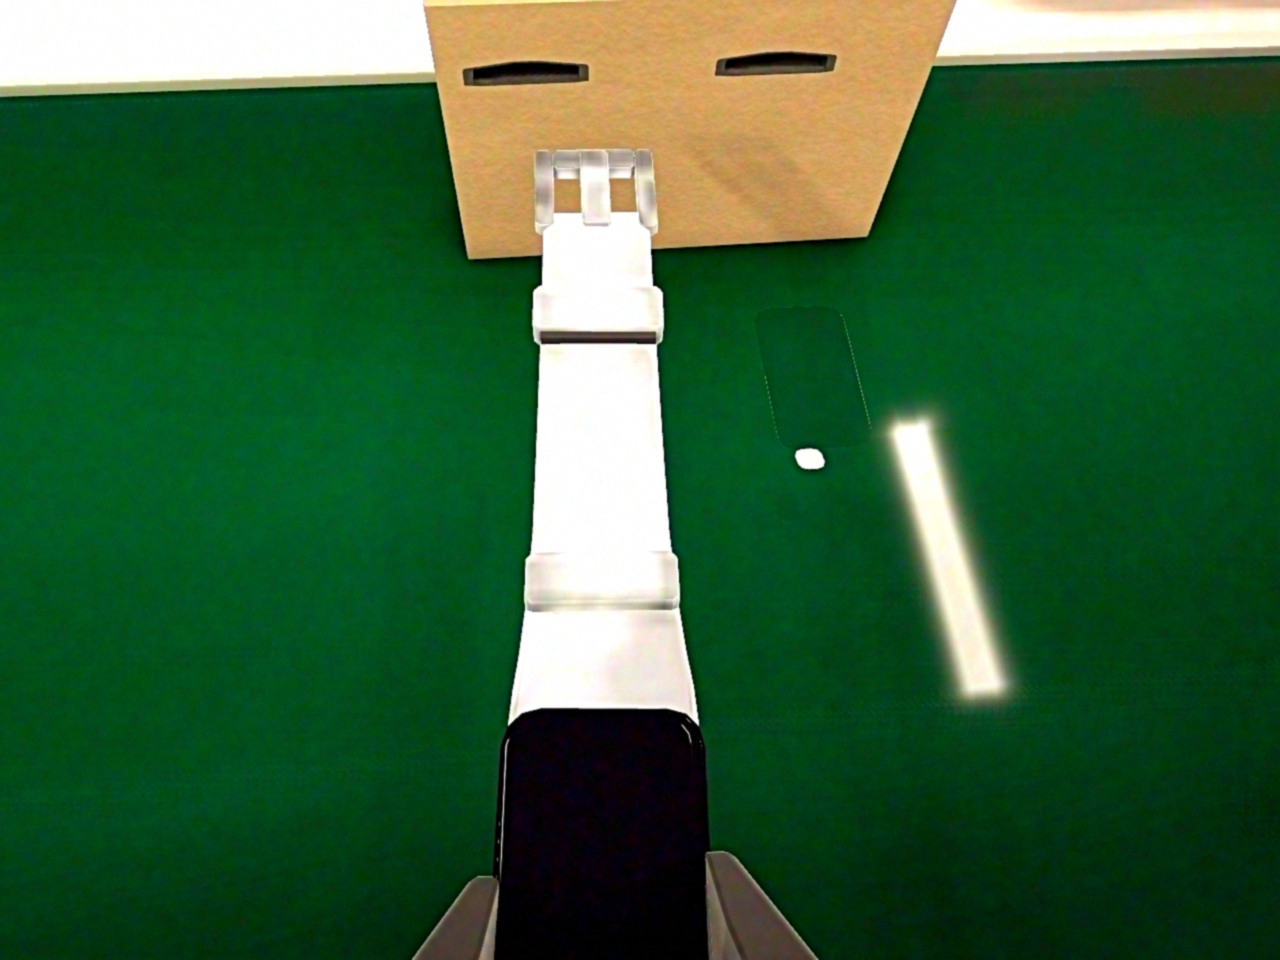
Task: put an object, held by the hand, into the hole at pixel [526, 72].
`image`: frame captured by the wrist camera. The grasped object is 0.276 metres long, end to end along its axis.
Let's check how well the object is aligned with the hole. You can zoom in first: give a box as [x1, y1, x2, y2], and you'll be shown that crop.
[160, 0, 890, 730]
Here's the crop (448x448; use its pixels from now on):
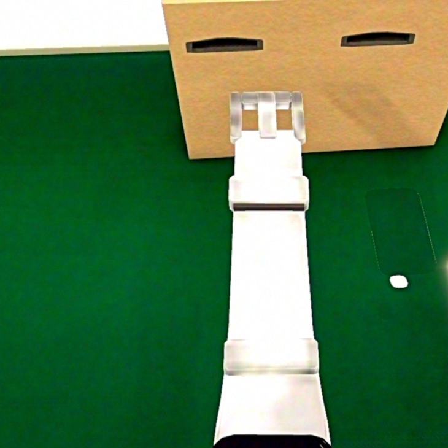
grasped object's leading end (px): (266,92)
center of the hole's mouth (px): (224,44)
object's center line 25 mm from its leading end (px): (265,160)
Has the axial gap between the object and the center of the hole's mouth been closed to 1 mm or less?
no
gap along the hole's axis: 40 mm
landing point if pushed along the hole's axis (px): (255,2)
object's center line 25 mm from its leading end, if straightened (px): (275,160)
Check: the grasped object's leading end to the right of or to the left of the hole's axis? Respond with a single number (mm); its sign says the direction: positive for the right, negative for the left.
11
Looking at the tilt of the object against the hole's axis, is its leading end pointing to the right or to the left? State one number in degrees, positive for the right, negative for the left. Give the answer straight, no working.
6
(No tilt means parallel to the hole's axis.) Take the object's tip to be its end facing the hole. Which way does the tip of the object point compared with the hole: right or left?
Right
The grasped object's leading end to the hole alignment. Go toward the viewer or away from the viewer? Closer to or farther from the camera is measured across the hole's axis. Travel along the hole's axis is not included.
away
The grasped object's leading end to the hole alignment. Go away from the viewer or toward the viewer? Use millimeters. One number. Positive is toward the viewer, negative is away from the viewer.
-15
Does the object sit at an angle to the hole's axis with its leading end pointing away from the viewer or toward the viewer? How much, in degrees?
1° away
